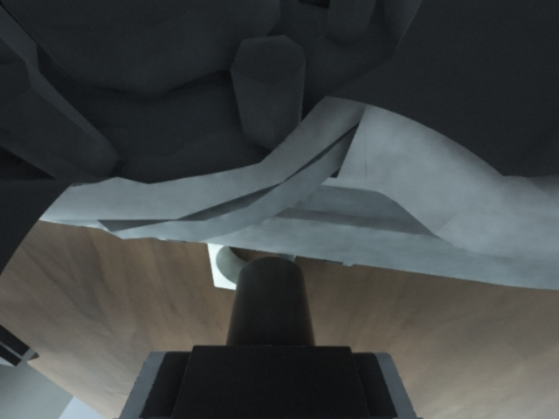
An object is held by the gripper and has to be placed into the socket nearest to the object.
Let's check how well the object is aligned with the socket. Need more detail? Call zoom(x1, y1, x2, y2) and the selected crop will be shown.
zoom(70, 109, 380, 419)
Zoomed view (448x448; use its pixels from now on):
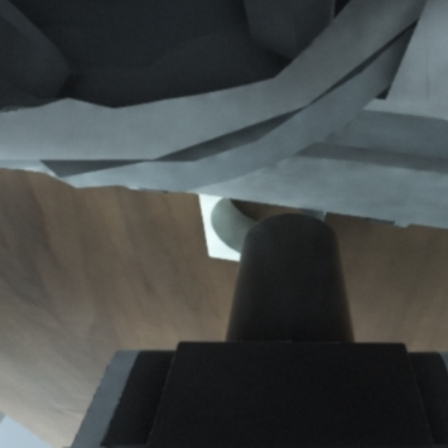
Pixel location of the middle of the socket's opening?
[261, 229]
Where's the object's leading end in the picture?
[291, 249]
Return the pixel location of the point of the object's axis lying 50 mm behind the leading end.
[289, 408]
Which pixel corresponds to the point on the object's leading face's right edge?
[338, 256]
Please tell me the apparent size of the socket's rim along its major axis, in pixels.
104 px
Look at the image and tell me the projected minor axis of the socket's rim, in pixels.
67 px
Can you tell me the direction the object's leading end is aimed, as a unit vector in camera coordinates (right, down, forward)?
[-0.02, -0.49, 0.87]
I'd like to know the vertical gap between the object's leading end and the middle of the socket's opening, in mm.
8.9 mm
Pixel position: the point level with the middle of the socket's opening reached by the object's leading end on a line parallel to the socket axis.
[295, 230]
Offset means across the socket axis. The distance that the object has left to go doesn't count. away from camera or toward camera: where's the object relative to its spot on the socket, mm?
toward camera, 4.0 mm
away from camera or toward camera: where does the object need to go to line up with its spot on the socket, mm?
away from camera, 4.0 mm
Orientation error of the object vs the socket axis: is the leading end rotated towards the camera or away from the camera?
away
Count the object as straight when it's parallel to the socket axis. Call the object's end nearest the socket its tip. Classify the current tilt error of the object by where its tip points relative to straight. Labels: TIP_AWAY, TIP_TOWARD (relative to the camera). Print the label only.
TIP_AWAY
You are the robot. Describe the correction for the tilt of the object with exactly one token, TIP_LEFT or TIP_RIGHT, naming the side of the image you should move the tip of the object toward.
TIP_RIGHT
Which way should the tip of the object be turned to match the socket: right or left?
Right
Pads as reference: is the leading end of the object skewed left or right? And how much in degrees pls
0 deg
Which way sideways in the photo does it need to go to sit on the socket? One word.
left
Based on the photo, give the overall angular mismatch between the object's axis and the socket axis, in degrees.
11 deg
